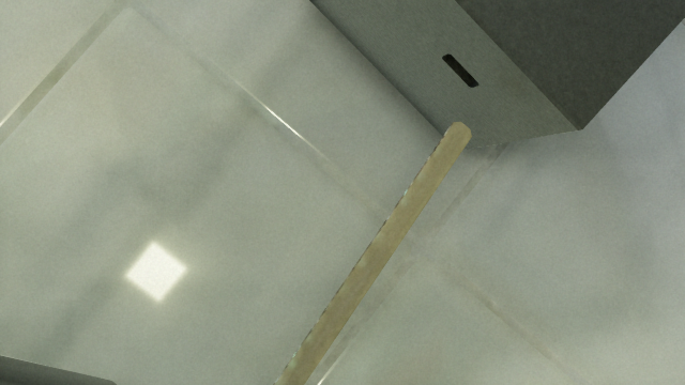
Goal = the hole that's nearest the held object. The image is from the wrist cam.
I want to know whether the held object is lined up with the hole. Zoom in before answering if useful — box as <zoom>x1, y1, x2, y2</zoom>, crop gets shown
<zoom>320, 0, 580, 260</zoom>
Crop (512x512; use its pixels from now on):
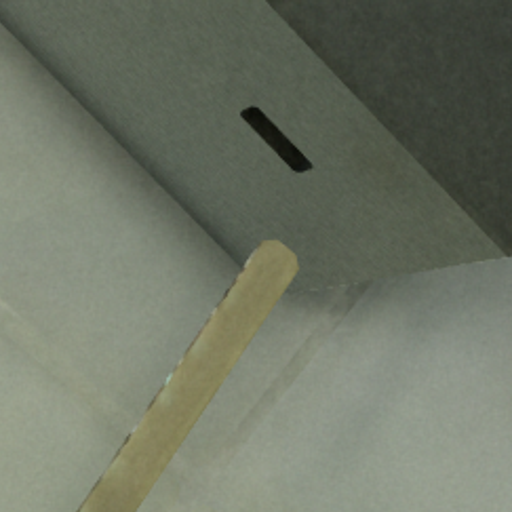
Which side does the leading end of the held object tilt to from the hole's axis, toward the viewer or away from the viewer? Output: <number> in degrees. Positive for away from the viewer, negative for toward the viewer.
1
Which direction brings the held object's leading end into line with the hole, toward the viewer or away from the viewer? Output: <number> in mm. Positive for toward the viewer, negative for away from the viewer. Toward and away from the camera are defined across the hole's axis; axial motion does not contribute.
-1
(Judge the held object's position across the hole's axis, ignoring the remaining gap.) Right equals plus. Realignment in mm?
-9 mm
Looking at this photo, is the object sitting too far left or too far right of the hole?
It's sitting too far right.
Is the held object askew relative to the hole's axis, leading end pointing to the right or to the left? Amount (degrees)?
8° left
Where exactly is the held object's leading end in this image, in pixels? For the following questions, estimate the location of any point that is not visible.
(284, 247)
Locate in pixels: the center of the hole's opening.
(276, 139)
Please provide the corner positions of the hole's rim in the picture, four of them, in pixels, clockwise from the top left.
(238, 113), (254, 103), (315, 167), (297, 174)
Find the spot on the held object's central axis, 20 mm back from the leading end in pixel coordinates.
(188, 388)
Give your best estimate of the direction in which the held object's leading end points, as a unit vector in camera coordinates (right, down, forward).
[0.57, -0.81, 0.14]
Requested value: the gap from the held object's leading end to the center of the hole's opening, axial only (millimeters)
9
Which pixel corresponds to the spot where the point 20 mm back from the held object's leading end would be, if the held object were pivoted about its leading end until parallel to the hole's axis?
(168, 372)
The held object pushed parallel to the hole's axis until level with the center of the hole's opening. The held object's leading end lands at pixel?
(336, 192)
